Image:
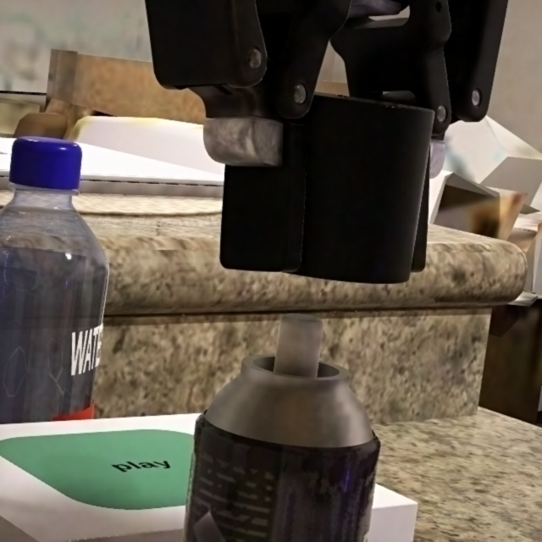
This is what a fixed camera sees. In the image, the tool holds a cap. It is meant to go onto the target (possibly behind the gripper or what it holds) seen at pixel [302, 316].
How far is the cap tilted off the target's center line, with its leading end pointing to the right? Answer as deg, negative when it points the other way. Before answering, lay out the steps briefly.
Leading end at [315, 265]
30 mm back along its center line: [331, 156]
If it were straight, that would be at [329, 156]
The difference has a component of 1.9 px to the right
At about 3.7 px/mm, that's 1.9 / 3.7 = 0.5 mm
Its top leans asin(0.5 / 30) = 1° that way, so its leading end points to the left
Answer: -1
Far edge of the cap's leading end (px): [317, 254]
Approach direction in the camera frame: [-0.12, 0.98, 0.14]
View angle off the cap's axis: 83 degrees
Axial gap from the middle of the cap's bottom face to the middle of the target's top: 14.1 mm
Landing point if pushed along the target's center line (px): [309, 316]
